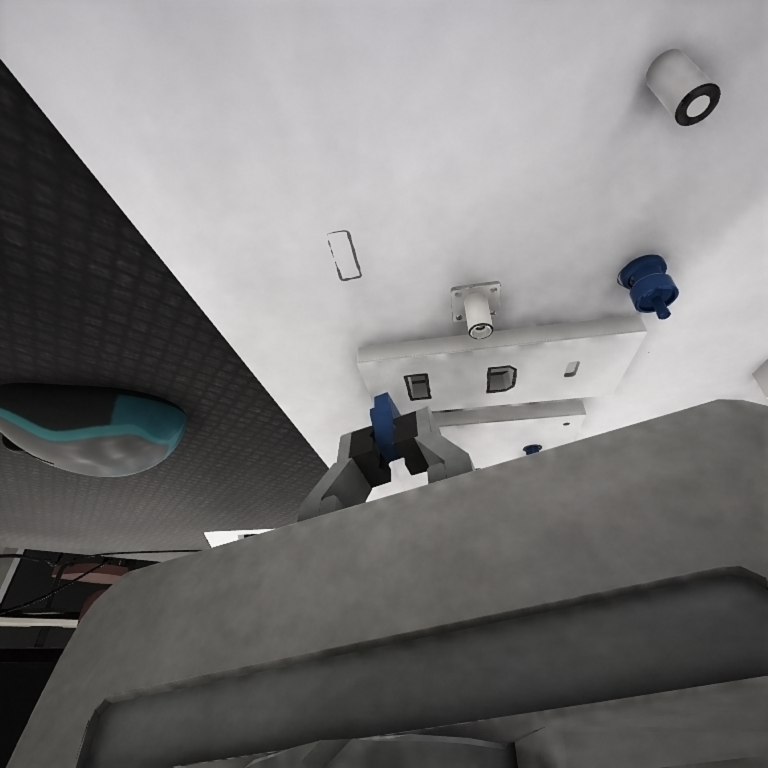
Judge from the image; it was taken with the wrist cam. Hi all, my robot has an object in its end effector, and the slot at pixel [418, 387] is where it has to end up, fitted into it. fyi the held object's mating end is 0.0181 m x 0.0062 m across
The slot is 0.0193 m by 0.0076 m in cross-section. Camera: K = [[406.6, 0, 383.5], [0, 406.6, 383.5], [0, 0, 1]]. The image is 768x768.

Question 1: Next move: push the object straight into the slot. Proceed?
No. Tilt the object's back end 3° left and 21° away from the camera, pivoting on its leading end. Roll it 14° clockwise, as seen from its back end. Move the object 13.1 mm right and 4.0 mm away from the camera. Then push it straight in.

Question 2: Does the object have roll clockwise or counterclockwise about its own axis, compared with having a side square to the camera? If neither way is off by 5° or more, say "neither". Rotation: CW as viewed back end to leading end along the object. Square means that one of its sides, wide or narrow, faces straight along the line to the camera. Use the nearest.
Counterclockwise

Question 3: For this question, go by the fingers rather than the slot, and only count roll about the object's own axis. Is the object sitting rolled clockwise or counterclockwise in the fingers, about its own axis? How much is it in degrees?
Counterclockwise, 1°
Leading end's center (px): [389, 409]
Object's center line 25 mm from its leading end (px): [392, 451]
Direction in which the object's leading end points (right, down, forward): [-0.03, -0.60, 0.80]
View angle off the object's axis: 40°
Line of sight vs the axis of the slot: 58°
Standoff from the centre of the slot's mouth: 12.8 mm
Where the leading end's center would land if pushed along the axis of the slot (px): [389, 384]
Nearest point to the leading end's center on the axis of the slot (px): [419, 412]
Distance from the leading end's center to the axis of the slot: 13.7 mm
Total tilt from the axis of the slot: 21°
